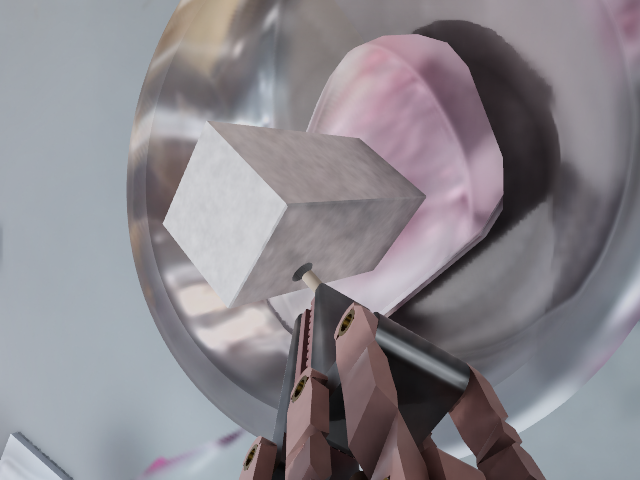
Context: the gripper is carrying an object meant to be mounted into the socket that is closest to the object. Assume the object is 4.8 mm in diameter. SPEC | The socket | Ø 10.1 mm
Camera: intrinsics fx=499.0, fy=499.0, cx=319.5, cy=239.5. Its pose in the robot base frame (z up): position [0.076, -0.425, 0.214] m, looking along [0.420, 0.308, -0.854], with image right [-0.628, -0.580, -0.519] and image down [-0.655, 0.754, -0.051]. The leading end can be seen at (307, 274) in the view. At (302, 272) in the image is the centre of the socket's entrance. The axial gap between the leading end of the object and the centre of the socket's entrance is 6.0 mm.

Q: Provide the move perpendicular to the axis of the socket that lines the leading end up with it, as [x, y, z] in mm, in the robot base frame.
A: [0.0, 4.1, -7.9]
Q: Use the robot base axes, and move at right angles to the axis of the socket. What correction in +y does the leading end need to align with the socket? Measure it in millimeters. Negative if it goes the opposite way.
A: 4.1
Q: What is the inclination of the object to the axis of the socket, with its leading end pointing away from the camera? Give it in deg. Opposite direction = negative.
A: 0
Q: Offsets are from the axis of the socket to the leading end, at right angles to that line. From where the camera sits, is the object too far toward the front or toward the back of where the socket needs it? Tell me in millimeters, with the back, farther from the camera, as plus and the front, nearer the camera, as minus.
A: -8.9 mm
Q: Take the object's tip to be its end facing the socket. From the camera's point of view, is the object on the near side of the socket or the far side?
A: The near side.
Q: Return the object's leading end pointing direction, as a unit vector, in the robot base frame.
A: [1.00, -0.01, 0.00]
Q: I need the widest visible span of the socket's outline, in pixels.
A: 26 px
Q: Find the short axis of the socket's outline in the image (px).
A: 10 px
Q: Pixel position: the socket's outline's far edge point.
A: (305, 275)
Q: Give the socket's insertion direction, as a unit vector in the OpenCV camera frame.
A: [-0.63, -0.65, 0.42]
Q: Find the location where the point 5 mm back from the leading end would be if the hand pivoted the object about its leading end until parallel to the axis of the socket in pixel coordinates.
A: (315, 284)
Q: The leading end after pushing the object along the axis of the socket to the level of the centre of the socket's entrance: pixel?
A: (297, 264)
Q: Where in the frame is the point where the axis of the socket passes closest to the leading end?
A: (311, 282)
